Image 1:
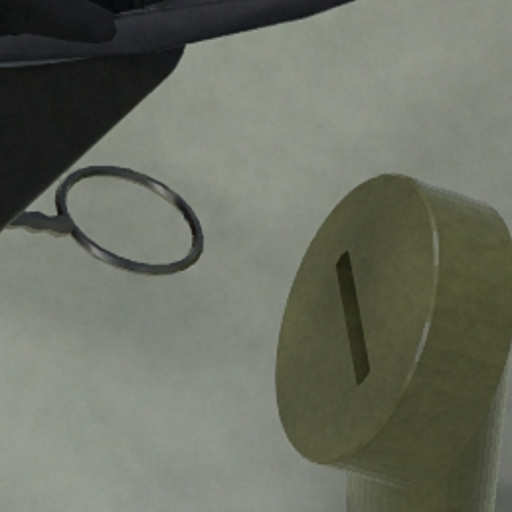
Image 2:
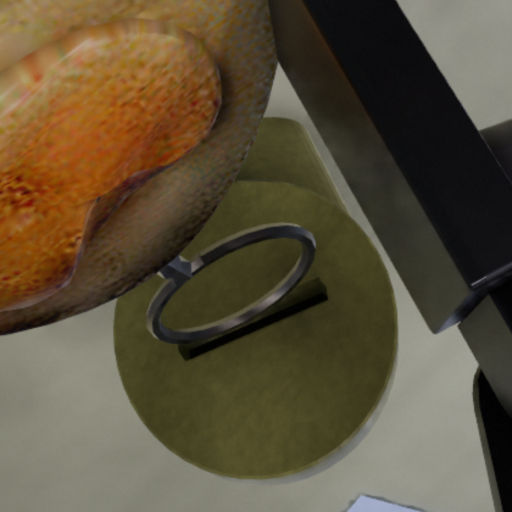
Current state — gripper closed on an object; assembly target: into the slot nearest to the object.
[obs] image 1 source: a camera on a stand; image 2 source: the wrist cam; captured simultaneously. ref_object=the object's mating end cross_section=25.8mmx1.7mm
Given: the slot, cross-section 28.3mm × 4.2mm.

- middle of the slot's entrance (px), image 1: (352,316)
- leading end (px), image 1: (202,233)
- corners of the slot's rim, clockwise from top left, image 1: (347,247), (370,373), (357,388), (335,262)
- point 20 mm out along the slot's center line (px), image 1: (250,285)
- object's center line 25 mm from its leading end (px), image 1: (60,207)
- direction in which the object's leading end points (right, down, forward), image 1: [0.94, 0.18, 0.30]
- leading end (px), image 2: (250,315)
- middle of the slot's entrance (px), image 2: (252,318)
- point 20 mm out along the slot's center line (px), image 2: (237,294)
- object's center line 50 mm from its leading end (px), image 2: (166,168)
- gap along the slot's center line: 32.9 mm
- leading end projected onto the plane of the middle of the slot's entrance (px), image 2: (273,353)
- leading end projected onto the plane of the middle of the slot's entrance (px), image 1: (372,286)
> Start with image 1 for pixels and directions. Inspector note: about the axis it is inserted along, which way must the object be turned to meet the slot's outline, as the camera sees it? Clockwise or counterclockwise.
clockwise
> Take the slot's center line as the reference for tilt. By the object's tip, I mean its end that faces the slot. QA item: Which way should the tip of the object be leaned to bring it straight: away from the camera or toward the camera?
The tip should be leaned 4.9° away from the camera.
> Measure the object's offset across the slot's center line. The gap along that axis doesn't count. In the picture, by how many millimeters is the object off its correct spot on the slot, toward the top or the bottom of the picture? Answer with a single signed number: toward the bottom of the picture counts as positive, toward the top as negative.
-5.8 mm
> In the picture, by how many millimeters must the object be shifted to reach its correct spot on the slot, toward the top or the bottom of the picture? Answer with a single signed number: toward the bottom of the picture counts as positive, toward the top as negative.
+5.8 mm
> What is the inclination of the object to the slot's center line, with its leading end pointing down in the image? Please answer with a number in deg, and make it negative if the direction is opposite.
-6.7
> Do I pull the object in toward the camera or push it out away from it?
Push it out away from the camera, 3.5 mm.
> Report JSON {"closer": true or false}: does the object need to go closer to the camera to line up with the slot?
{"closer": false}
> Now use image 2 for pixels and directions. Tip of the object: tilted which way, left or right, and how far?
3.7° to the right
